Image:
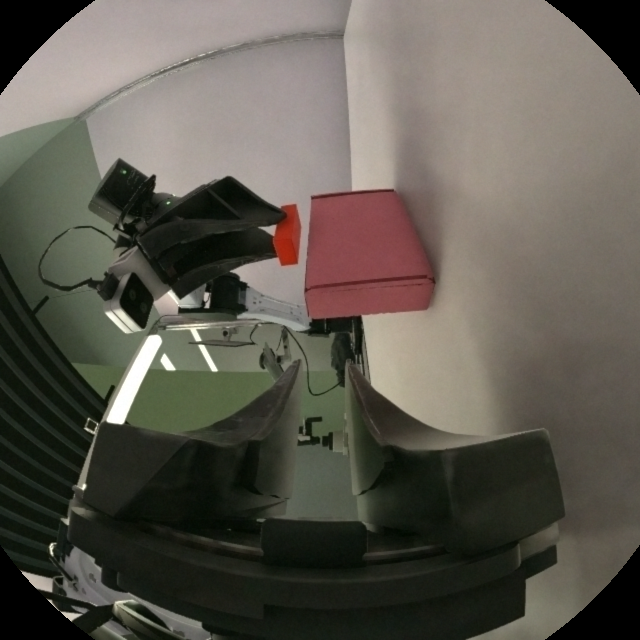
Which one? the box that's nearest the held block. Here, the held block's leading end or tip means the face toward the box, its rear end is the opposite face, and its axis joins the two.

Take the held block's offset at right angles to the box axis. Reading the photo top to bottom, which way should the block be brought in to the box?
Toward the bottom
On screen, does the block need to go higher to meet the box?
No
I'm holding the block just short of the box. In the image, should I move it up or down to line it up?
down
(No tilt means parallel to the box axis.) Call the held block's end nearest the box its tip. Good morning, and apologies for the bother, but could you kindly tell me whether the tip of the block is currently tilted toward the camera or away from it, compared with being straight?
Toward
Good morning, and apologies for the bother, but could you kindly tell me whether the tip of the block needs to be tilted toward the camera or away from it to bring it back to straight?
Away
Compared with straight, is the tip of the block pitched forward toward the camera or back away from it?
The tip is pitched forward toward the camera.
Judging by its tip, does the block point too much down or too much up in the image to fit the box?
up
